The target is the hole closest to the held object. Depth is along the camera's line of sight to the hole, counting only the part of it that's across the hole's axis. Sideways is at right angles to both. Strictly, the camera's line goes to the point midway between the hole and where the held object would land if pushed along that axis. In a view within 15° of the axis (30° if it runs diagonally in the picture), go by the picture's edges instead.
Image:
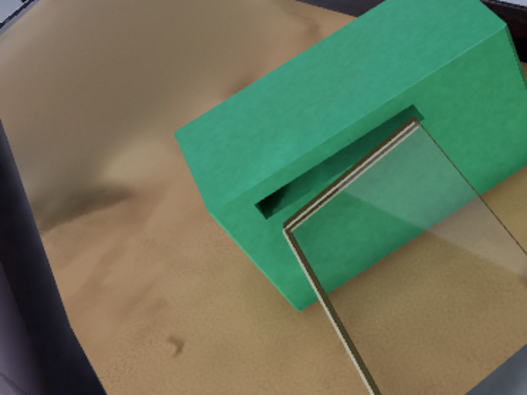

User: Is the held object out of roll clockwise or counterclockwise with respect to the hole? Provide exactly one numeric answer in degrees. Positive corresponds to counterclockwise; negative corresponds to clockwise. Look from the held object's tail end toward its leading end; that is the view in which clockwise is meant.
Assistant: 11
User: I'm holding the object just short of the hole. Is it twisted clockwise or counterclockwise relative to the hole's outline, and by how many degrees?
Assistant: Counterclockwise, 11 degrees.
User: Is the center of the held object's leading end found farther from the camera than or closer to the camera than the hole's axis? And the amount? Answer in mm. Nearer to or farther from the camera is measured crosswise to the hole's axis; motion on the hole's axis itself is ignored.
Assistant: 0 mm
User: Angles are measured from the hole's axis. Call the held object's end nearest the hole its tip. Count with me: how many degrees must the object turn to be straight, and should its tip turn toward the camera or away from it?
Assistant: 6 degrees, away from the camera.
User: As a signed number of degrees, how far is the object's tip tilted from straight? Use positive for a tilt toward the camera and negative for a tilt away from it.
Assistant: +6°
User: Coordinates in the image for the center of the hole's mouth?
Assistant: [341, 160]
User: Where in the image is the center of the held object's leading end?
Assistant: [347, 171]
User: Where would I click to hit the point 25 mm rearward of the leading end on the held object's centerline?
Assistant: [383, 225]
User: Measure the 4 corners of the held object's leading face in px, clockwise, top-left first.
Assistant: [281, 224], [411, 113], [415, 117], [285, 227]
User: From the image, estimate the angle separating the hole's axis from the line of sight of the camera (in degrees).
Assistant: 37
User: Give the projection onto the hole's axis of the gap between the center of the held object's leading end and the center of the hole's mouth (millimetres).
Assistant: 6
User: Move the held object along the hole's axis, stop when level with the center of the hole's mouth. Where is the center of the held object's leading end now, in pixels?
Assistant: [341, 161]
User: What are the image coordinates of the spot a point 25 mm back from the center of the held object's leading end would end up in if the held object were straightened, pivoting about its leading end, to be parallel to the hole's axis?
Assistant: [380, 219]
